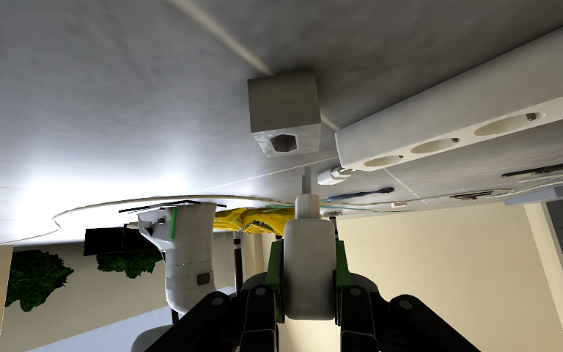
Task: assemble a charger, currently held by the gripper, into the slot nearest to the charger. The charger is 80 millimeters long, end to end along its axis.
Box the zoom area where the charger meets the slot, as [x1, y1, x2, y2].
[160, 60, 430, 330]
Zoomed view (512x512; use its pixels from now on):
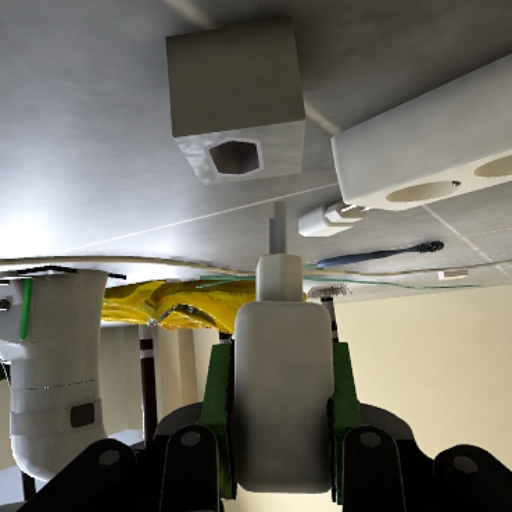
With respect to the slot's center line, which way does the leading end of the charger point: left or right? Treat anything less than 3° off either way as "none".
right
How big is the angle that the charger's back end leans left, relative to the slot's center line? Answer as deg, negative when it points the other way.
6
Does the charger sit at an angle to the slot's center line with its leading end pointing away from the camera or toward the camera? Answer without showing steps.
away
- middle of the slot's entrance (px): (235, 159)
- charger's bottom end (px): (277, 211)
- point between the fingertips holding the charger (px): (280, 367)
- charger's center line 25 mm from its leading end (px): (277, 285)
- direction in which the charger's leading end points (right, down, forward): [0.02, -0.96, 0.28]
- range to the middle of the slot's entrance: 16.4 cm
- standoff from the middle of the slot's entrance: 20.1 mm
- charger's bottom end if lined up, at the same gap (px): (241, 215)
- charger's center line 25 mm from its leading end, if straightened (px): (285, 286)
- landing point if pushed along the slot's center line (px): (270, 155)
